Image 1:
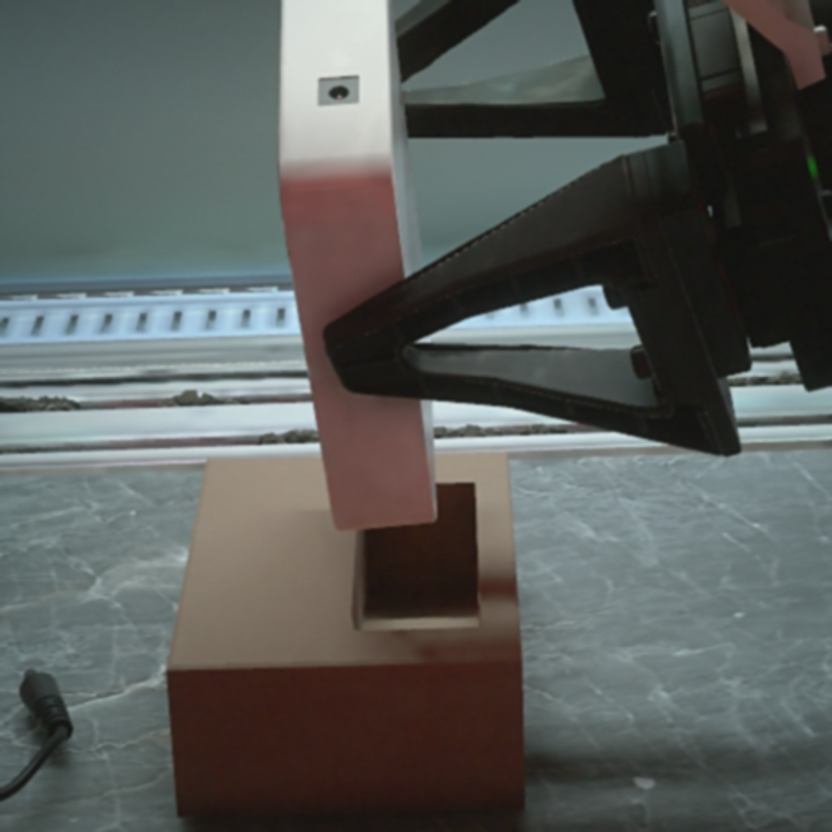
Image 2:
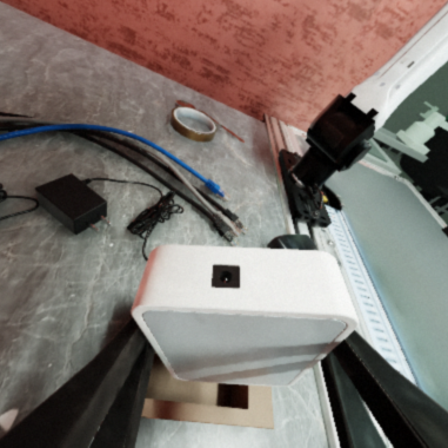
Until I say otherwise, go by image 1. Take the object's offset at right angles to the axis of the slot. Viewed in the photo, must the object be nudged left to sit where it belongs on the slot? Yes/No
No
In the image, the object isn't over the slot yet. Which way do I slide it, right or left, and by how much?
Right, 6.1 mm
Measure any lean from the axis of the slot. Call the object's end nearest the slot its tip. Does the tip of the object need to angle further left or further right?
Further left
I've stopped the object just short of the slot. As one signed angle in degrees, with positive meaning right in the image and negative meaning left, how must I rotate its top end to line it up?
4°
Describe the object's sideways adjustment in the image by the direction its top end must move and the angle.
Right, 4°
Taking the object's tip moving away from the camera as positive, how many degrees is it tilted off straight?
23°
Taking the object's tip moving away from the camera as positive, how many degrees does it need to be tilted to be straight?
-23°
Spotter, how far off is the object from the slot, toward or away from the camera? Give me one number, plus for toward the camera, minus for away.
-13.3 mm
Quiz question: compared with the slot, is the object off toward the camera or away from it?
Away from it
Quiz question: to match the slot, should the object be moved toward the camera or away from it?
Toward it
